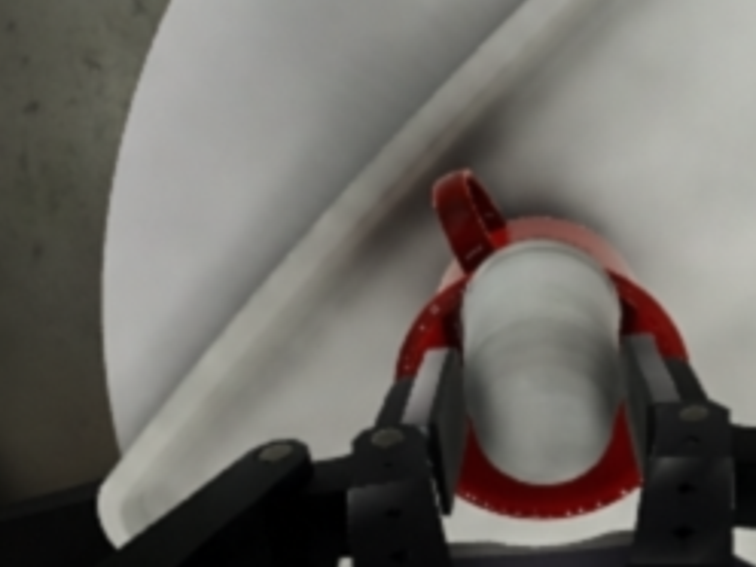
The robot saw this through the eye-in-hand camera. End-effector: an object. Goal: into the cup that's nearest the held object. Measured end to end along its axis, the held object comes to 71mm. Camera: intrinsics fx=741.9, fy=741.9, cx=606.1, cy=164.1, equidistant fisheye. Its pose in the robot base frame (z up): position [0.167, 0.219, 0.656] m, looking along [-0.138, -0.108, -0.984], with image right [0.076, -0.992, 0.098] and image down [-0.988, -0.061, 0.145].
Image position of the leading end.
(541, 314)
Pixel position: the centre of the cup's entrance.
(544, 402)
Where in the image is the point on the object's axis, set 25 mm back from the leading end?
(541, 347)
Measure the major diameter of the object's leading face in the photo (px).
157
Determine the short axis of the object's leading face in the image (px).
146
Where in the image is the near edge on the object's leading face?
(538, 238)
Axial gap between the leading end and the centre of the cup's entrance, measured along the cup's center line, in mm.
2 mm
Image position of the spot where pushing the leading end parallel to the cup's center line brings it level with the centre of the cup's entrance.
(540, 312)
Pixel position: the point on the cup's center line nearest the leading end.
(544, 405)
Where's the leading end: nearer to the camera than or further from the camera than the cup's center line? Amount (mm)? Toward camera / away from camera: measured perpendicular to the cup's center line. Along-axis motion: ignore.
30 mm nearer
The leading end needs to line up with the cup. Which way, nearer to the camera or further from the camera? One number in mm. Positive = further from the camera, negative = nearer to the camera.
30
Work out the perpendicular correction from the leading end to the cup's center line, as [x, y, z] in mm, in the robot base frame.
[-29.5, -2.6, 0.0]
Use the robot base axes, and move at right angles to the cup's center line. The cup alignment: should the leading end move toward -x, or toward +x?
-x
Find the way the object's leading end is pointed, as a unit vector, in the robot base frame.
[0.01, -0.01, -1.00]
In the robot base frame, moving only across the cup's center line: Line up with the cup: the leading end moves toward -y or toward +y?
-y
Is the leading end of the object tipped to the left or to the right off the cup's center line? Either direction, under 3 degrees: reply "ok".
ok
